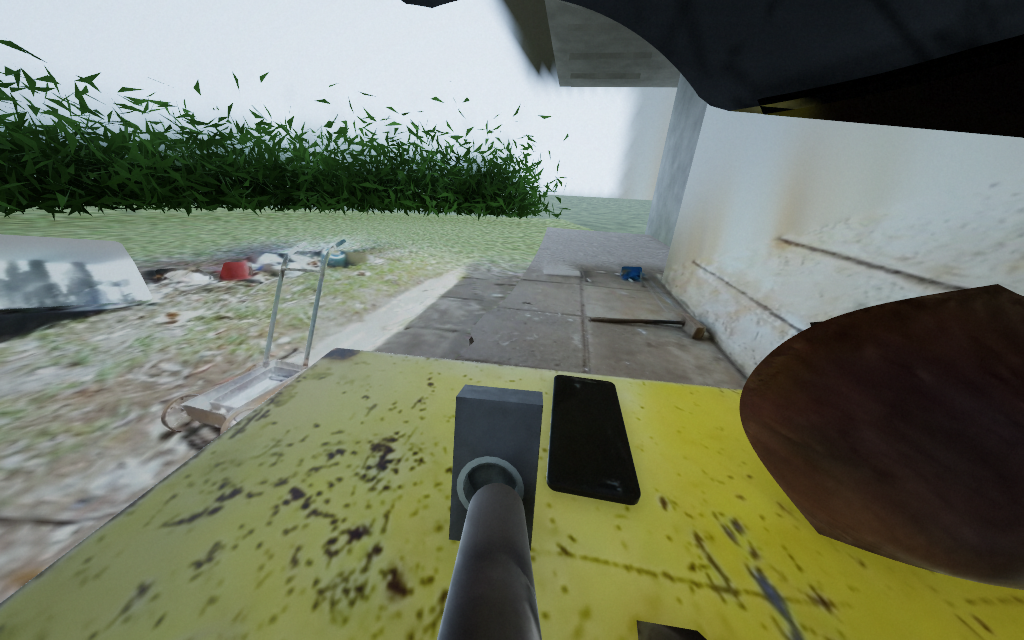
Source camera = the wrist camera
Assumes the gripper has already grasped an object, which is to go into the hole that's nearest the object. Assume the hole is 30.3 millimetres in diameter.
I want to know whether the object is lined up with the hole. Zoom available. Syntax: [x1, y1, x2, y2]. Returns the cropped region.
[360, 360, 640, 640]
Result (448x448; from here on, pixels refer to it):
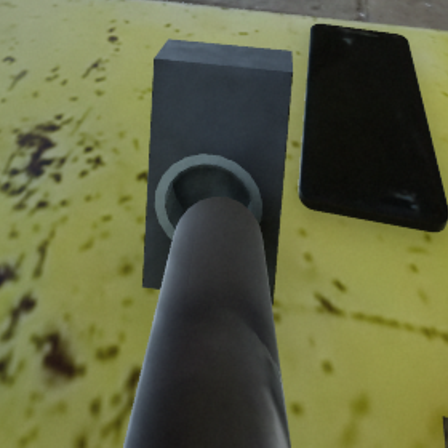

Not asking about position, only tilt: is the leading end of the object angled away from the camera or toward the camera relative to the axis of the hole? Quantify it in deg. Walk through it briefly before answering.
If it were straight, the object would be seen about 39° from end-on
It's seen about 25° from end-on
Its back end leans 39 - 25 = 14° toward the camera, so its leading end points away from the camera
So: away, 14°

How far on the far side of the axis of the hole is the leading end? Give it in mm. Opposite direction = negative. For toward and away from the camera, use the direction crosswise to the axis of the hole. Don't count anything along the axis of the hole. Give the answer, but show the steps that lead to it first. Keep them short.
Leading end at [217, 244], hole at [208, 205]
Gap along the axis ≈ 7.7 mm
Pushed straight in, it lands at [220, 228]
Its miss has a component of 18.7 px away from the camera
Scale that way ≈ 2.66 px/mm
Offset = 18.7 / 2.66 = 7.0 mm
So: 7.0

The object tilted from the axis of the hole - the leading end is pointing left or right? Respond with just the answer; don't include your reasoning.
left

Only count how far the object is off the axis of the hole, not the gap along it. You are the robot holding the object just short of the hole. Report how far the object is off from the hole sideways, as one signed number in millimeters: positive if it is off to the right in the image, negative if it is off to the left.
+5.9 mm

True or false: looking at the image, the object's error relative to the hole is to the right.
True

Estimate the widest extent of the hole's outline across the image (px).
88 px

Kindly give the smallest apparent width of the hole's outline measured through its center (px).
80 px

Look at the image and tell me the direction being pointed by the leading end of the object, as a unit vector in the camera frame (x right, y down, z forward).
[-0.03, 0.13, 0.99]

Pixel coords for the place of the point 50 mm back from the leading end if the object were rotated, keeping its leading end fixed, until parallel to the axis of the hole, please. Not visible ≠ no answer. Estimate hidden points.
[188, 403]
